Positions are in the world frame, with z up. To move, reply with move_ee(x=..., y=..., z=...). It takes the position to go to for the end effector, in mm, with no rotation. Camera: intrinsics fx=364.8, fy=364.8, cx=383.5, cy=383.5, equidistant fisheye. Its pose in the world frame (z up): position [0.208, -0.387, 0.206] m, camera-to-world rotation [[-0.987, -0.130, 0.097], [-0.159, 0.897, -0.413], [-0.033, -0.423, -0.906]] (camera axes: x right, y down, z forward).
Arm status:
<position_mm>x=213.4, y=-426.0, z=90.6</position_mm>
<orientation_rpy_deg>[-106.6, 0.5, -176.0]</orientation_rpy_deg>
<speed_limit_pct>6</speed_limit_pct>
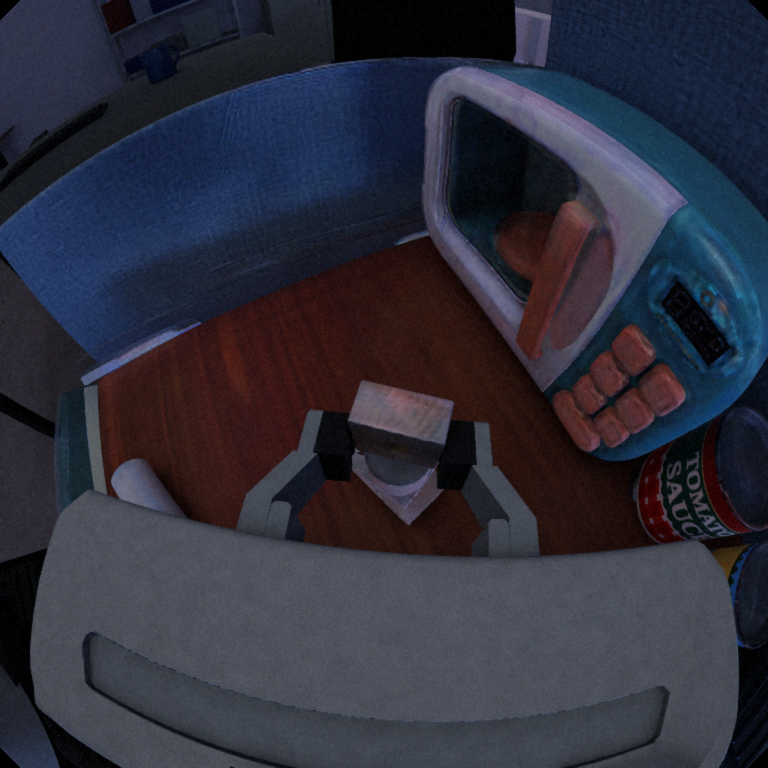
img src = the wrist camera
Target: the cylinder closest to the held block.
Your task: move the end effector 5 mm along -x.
move_ee(x=208.4, y=-426.0, z=90.6)
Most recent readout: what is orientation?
[-106.6, 0.5, -176.0]
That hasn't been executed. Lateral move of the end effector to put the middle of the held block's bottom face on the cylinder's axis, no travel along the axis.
move_ee(x=213.5, y=-426.5, z=90.6)
